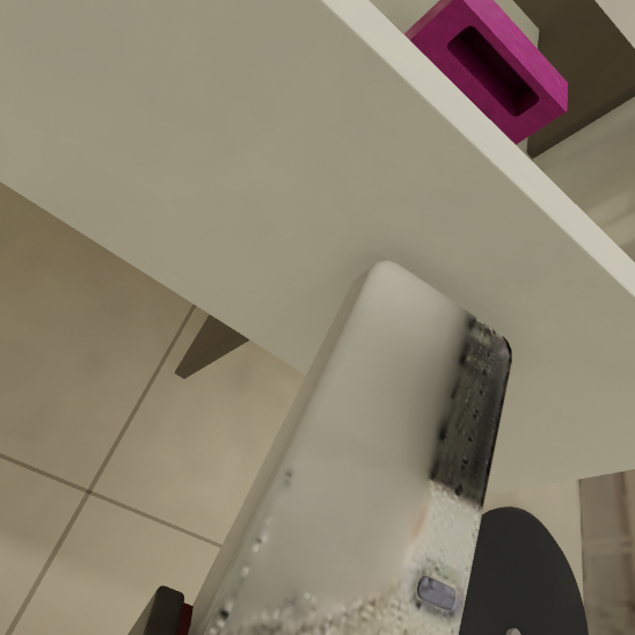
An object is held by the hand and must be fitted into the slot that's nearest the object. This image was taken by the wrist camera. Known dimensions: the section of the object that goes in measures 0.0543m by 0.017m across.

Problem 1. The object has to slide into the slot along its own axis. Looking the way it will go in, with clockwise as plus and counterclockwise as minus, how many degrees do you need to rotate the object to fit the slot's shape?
+9°
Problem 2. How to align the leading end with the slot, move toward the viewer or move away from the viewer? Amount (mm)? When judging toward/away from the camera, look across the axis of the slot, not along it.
Away, 0.7 mm
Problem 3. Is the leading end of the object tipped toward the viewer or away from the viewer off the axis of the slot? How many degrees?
Toward, 5°
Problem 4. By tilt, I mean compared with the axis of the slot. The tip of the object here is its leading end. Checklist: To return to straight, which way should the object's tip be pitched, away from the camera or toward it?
The tip should be pitched 5° away from the camera.
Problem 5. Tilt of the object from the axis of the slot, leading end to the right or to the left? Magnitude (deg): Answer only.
Right, 4°
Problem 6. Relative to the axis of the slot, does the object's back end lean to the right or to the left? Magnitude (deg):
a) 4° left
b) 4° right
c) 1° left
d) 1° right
a
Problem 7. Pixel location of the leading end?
(437, 304)
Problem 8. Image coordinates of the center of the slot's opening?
(493, 73)
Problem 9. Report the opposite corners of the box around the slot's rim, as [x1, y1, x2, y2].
[444, 23, 542, 118]
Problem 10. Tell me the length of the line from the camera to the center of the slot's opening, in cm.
30.0 cm
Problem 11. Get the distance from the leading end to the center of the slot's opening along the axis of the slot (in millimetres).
155.8 mm
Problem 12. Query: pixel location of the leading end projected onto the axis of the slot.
(436, 305)
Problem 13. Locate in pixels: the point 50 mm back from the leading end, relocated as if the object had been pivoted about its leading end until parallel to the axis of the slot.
(399, 462)
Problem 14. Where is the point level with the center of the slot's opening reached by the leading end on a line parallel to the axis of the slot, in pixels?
(494, 72)
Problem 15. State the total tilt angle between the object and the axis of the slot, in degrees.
7°
